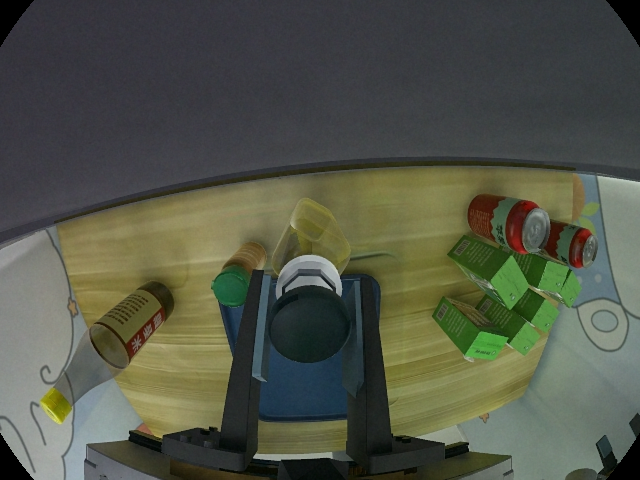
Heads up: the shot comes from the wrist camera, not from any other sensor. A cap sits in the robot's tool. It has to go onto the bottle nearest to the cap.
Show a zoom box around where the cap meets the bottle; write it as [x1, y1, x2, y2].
[250, 240, 380, 370]
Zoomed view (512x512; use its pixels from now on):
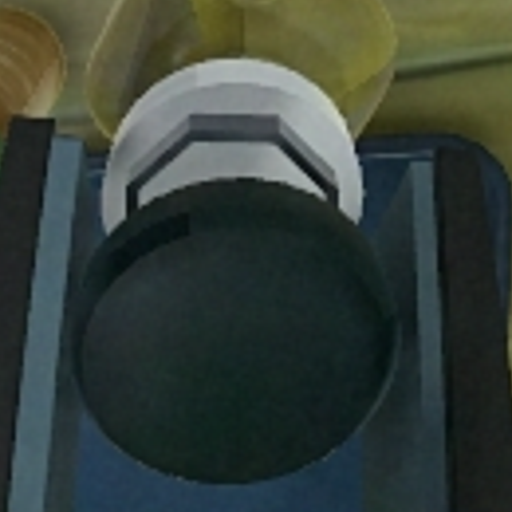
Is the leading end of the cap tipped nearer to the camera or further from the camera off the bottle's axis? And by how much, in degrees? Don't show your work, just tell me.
Further, 5°
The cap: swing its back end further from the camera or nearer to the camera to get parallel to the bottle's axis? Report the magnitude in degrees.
Further, 5°
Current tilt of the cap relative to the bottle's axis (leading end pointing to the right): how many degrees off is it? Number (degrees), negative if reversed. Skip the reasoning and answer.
-1
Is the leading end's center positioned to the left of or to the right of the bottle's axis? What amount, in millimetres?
0.0 mm
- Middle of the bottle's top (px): [232, 228]
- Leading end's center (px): [232, 321]
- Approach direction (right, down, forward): [-0.04, -0.25, 0.97]
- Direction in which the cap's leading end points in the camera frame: [-0.06, -0.17, 0.98]
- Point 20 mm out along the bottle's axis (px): [232, 318]
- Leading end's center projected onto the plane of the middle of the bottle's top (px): [232, 228]
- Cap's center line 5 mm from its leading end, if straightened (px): [232, 349]
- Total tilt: 5°
